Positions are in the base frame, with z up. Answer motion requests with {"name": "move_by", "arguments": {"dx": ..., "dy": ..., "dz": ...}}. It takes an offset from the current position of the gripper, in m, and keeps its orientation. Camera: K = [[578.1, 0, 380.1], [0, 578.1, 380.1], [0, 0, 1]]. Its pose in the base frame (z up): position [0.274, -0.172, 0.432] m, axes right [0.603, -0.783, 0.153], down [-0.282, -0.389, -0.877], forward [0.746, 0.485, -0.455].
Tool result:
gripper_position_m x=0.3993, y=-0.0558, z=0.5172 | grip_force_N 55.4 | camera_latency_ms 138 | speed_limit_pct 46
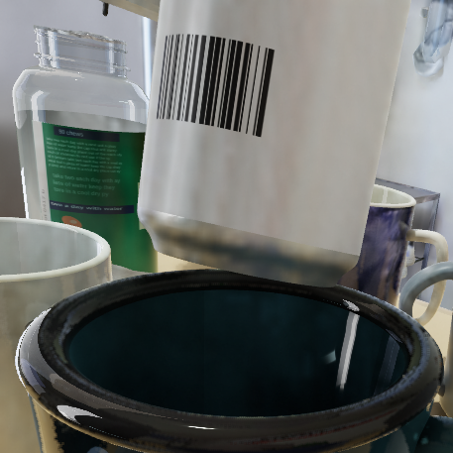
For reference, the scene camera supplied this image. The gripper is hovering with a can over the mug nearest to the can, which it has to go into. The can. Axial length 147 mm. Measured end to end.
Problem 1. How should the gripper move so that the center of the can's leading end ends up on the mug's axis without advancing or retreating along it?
{"name": "move_by", "arguments": {"dx": -0.0020, "dy": -0.0033, "dz": 0.0000}}

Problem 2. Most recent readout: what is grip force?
55.4 N

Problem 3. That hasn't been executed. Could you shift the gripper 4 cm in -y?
{"name": "move_by", "arguments": {"dx": 0.0000, "dy": -0.0400, "dz": 0.0000}}
